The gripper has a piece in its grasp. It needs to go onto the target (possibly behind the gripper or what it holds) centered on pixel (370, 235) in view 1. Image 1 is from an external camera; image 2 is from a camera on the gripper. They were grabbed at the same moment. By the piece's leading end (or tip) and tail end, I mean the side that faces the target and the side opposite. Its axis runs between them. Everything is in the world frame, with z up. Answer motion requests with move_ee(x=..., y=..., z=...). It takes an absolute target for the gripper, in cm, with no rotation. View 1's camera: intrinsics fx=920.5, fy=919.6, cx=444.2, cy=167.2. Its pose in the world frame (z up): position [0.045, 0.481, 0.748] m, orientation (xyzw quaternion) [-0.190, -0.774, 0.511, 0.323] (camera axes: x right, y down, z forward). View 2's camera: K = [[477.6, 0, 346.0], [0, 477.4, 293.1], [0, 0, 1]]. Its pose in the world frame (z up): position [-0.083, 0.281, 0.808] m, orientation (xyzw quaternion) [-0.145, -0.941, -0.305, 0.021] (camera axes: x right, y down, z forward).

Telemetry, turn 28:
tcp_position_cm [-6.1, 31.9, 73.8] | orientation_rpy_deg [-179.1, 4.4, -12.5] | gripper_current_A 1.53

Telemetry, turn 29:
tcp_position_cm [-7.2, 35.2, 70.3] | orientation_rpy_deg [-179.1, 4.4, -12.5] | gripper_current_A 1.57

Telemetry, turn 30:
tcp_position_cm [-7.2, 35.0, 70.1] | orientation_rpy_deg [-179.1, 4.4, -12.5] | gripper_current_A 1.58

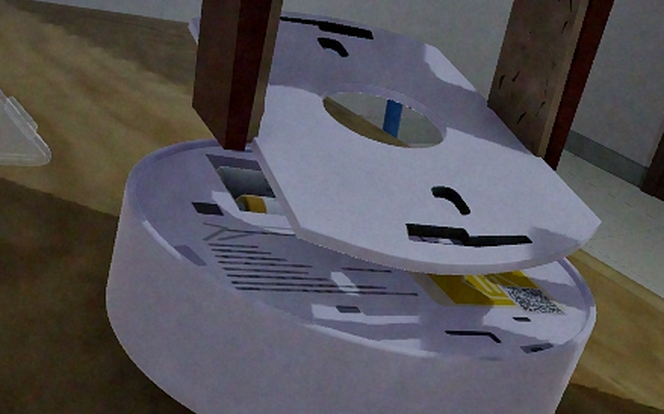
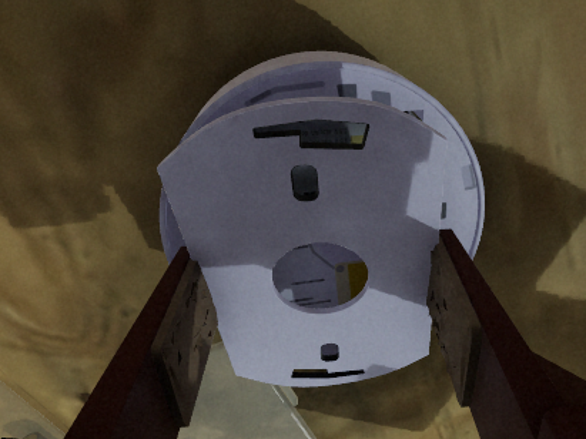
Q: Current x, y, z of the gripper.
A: [-7.2, 35.0, 70.1]
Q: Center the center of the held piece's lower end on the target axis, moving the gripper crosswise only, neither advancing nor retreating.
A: move_ee(x=-7.6, y=35.2, z=70.1)
